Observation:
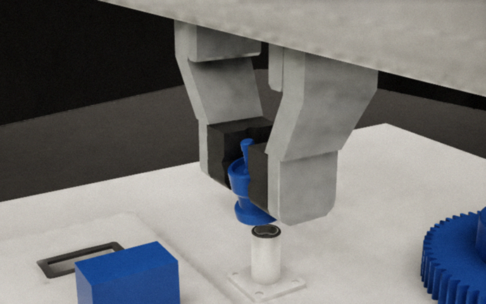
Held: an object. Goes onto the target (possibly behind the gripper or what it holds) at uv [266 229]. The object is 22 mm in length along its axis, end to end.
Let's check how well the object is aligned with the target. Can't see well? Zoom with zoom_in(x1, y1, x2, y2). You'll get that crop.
zoom_in(170, 100, 340, 270)
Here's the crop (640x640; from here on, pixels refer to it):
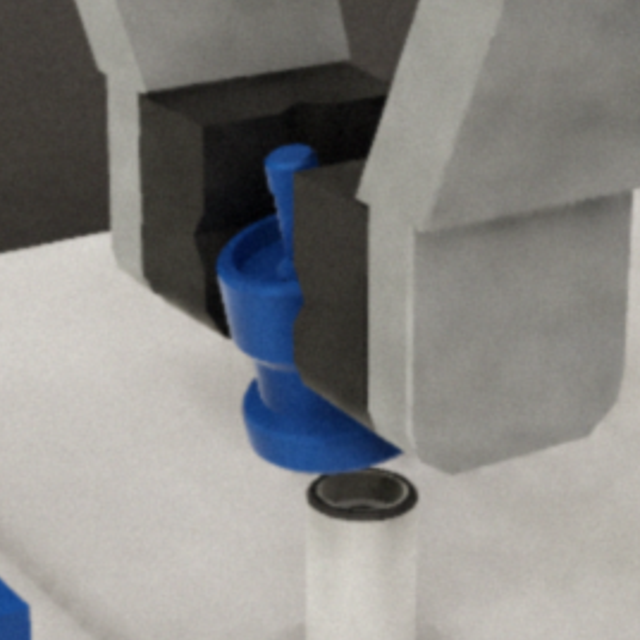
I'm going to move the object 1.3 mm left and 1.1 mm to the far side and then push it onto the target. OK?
Not yet. That move goes the wrong way. Tilt the object's top 10.6° right and 6.5° to the far side, pivoting on its bottom. Move the object 1.3 mm right and 1.1 mm to the far side. Then push it straight on.
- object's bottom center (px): (345, 423)
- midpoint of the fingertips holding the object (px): (350, 374)
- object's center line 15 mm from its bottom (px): (308, 245)
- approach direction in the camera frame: [0.00, 0.94, 0.33]
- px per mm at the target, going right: 13.3
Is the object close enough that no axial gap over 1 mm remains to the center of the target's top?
no
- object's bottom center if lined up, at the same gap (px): (363, 417)
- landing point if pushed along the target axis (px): (345, 495)
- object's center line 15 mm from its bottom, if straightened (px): (347, 233)
